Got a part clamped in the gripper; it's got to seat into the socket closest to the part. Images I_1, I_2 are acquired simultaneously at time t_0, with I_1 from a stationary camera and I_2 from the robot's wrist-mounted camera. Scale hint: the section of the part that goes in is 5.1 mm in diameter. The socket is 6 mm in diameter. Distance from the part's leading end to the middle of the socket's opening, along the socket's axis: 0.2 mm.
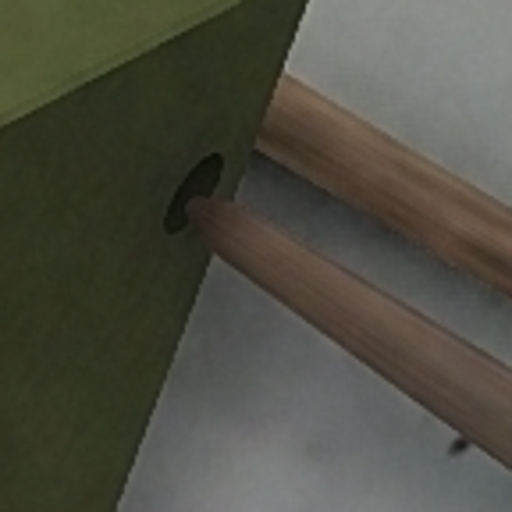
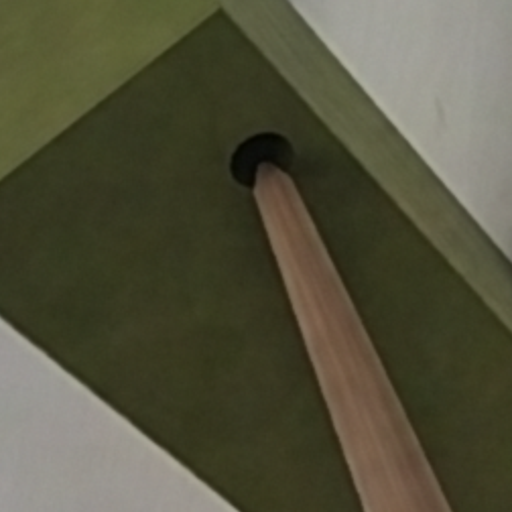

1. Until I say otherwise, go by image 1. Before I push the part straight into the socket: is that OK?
Not yet. Swing the part's rear end 2° farther from the camera, pivoting on its leading end. Move the part 0.7 mm up in the image. Then slide it straight in.
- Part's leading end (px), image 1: [190, 204]
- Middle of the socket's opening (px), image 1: [193, 193]
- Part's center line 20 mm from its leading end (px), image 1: [443, 372]
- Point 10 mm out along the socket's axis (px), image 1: [320, 273]
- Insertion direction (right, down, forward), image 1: [-0.71, -0.54, 0.46]
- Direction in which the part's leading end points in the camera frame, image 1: [-0.68, -0.55, 0.49]
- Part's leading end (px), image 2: [264, 167]
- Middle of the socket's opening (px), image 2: [262, 160]
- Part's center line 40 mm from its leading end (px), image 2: [392, 477]
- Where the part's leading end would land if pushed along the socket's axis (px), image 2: [264, 166]
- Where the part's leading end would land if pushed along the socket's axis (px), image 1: [189, 203]
